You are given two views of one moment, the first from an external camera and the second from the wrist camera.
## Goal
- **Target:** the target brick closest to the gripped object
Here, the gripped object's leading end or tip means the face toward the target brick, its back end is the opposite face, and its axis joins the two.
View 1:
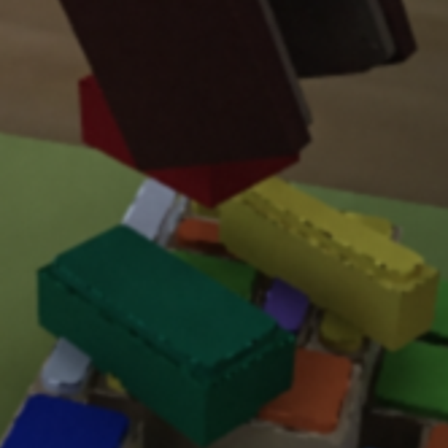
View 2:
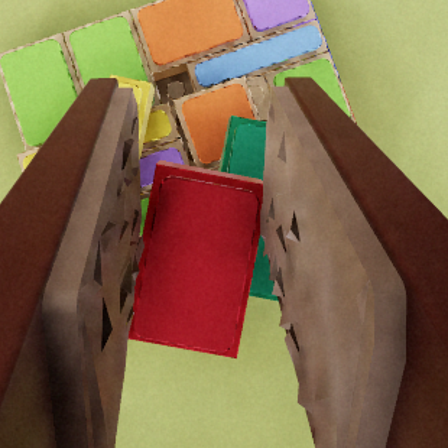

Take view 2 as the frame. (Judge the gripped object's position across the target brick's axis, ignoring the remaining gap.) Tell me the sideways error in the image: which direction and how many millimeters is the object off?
Left, 11.5 mm

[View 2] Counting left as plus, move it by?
-11.5 mm

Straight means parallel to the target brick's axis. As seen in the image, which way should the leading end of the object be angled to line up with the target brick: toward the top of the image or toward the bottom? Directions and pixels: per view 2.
bottom

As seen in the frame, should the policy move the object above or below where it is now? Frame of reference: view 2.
Above
